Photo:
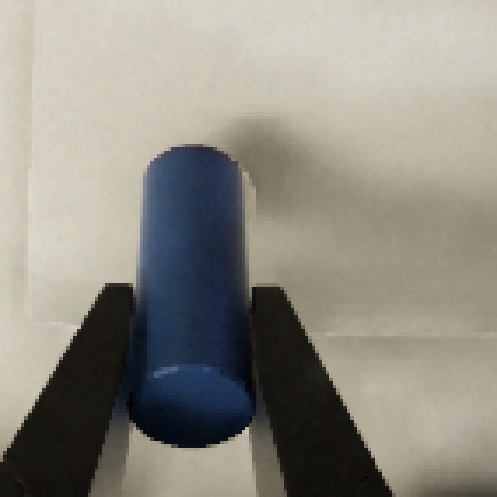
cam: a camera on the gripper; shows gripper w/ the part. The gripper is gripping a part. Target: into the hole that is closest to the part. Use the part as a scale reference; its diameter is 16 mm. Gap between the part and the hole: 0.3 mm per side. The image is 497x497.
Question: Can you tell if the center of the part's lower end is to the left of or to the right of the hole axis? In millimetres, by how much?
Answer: 2.2 mm left

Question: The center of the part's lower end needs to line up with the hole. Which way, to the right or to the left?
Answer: Right

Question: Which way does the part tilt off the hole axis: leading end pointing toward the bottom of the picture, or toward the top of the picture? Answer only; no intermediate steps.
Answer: Up

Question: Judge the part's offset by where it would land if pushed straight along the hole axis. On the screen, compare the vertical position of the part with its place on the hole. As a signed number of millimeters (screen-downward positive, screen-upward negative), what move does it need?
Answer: +5.2 mm

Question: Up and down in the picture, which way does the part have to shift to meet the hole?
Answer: Down

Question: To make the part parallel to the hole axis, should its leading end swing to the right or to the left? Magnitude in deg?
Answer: 0°

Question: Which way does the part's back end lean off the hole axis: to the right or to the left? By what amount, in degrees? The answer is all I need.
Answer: 0°
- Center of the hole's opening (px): [206, 199]
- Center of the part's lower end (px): [193, 183]
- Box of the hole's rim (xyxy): [157, 151, 254, 246]
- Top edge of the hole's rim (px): [206, 151]

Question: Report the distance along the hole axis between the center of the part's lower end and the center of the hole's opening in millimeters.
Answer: Can't tell exactly from nearly end-on: probably 7 to 28 mm. A look from the side would help.
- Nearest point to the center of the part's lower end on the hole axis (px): [206, 215]
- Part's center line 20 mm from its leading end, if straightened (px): [192, 204]
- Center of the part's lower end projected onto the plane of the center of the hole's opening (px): [193, 169]
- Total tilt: 28°
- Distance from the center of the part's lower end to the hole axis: 5.7 mm
